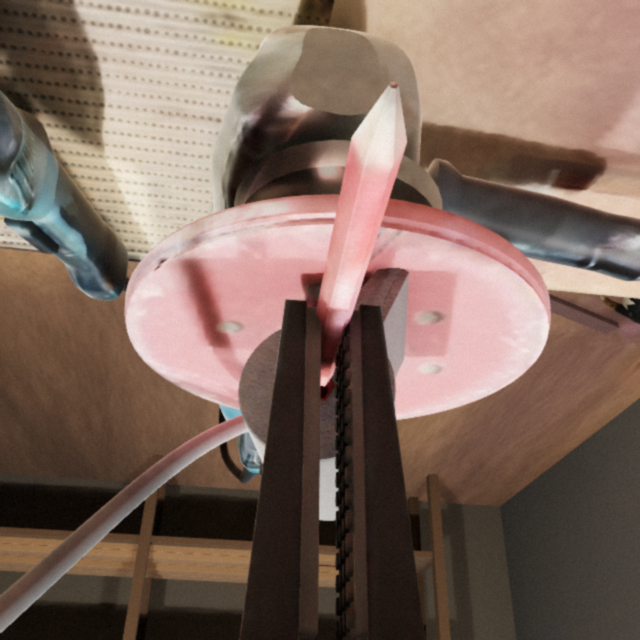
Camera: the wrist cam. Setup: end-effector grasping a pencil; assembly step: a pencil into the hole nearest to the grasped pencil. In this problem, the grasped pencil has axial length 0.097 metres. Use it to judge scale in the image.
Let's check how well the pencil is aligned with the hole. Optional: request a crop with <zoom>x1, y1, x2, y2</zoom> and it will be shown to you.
<zoom>210, 290, 360, 440</zoom>
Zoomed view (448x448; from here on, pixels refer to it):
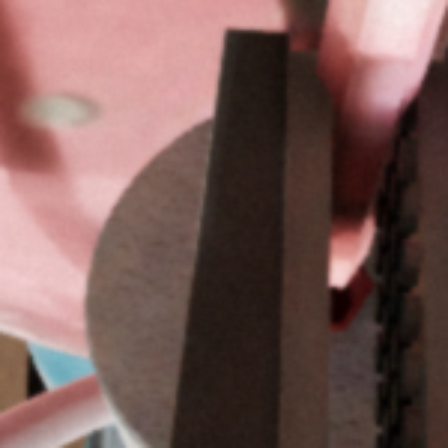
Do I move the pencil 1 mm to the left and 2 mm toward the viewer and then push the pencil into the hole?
No. Tilt the pencil's tail end 9 degrees to the left and 8 degrees away from the viewer, pivoting on its leading end. Then make that move, and slide it straight in.
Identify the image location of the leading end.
[323, 249]
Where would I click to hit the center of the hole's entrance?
[317, 285]
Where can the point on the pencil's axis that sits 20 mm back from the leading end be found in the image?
[348, 154]
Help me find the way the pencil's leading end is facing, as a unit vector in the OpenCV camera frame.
[-0.10, 0.43, 0.90]
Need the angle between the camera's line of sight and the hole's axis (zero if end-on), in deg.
27
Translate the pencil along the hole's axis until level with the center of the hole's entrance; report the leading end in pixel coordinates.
[325, 264]
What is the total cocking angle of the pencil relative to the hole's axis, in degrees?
12
